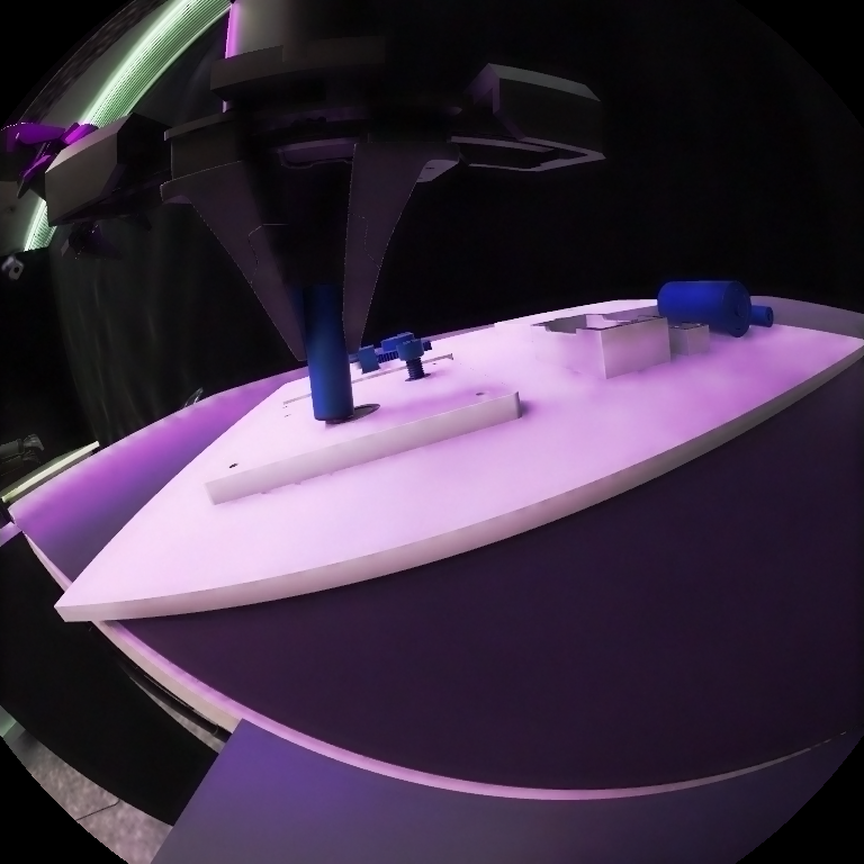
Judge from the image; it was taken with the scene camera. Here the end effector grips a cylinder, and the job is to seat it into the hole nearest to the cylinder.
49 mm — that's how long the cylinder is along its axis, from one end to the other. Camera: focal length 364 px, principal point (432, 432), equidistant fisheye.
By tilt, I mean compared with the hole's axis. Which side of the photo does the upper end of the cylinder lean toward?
The right.
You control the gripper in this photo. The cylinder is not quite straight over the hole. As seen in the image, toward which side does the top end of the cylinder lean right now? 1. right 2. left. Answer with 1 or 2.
1
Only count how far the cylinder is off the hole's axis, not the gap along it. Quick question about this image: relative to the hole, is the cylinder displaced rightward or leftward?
It's displaced leftward.
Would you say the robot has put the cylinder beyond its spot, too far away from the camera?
No
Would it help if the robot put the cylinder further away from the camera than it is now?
Yes
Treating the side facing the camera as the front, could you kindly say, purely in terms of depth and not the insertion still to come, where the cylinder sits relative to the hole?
In front of it
